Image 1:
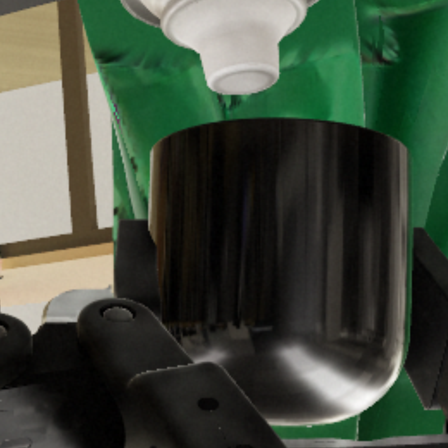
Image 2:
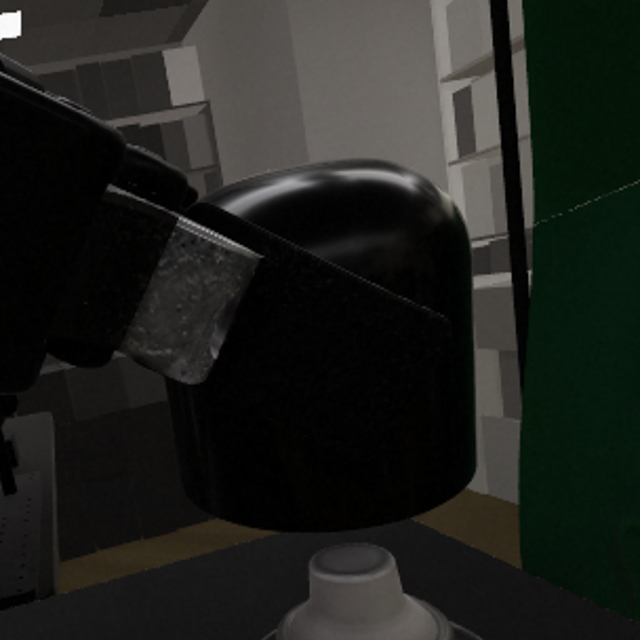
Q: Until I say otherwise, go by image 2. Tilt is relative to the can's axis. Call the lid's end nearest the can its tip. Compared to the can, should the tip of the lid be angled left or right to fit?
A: Right.

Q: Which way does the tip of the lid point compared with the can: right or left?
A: Left

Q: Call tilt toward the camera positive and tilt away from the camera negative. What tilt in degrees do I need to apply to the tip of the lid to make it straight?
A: +8°

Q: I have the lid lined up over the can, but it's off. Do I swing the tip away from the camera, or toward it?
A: Toward the camera.

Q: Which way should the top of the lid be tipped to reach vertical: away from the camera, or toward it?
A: away

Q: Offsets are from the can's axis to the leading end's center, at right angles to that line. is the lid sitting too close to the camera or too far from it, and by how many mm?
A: too far from the camera, 5 mm

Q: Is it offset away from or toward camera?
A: Away

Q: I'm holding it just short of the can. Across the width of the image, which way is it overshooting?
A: To the left.

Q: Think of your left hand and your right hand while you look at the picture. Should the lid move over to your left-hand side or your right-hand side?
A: It should move over to the right-hand side.

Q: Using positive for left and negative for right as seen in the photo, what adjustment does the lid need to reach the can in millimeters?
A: -3 mm
